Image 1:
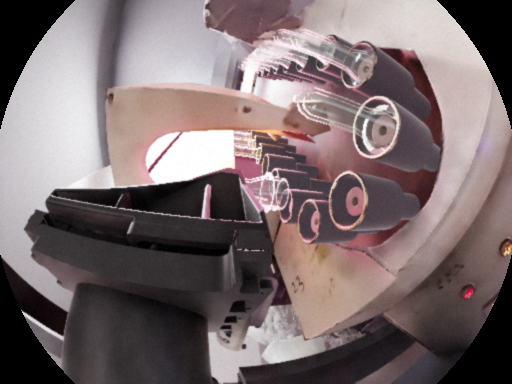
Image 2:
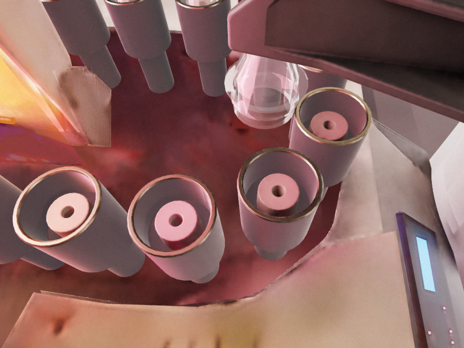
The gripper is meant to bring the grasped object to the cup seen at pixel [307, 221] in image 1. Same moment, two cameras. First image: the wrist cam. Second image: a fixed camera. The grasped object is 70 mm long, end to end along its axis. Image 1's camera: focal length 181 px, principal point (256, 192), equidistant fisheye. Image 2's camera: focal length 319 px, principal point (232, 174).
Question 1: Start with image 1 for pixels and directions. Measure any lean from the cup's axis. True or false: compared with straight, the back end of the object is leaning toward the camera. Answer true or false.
true
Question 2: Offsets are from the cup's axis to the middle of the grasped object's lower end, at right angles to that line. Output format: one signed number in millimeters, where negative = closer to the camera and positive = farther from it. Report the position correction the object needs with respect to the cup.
5
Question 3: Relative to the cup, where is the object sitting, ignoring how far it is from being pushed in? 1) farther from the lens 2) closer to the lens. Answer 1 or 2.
2
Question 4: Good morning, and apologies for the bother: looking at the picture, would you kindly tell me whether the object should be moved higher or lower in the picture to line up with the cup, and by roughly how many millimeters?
Lower, by 21 mm
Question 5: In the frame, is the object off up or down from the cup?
up
